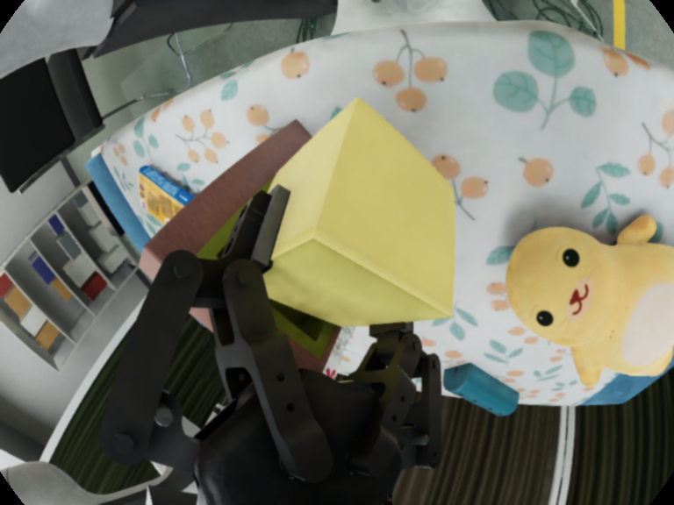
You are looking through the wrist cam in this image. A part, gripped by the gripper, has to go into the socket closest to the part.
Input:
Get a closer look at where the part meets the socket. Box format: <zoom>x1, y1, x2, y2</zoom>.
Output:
<zoom>80, 20, 480, 420</zoom>
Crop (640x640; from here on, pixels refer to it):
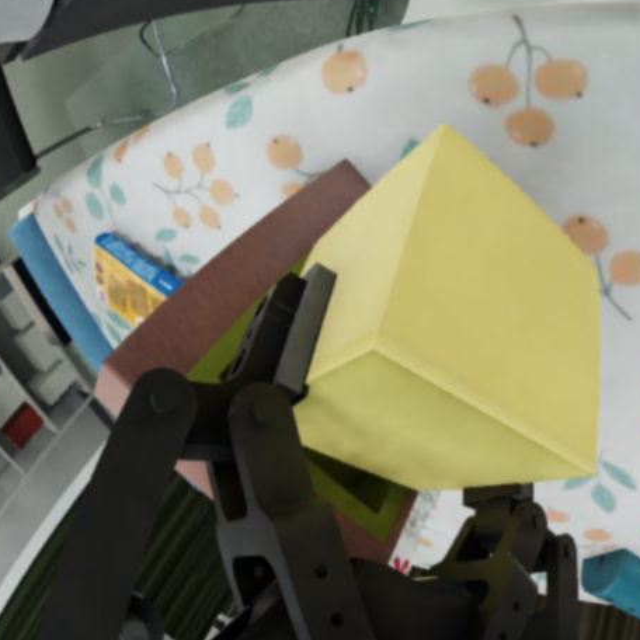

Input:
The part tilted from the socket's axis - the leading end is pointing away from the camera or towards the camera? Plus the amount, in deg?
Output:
away, 6°

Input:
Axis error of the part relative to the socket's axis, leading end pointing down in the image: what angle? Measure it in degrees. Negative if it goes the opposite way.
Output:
-1

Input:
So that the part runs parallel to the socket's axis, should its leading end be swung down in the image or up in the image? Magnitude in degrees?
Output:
down, 1°

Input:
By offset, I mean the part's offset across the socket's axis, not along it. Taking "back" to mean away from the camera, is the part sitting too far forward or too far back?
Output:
too far forward

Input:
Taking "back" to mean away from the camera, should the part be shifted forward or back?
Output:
back

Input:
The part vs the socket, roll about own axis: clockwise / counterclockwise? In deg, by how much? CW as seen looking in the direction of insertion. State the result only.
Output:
counterclockwise, 17°

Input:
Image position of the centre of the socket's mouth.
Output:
(349, 377)

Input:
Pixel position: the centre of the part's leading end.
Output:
(363, 367)

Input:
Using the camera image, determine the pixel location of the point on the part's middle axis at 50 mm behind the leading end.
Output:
(464, 321)

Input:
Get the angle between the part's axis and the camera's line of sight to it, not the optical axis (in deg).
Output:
36°

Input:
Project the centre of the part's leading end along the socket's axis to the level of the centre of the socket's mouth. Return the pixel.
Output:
(341, 378)
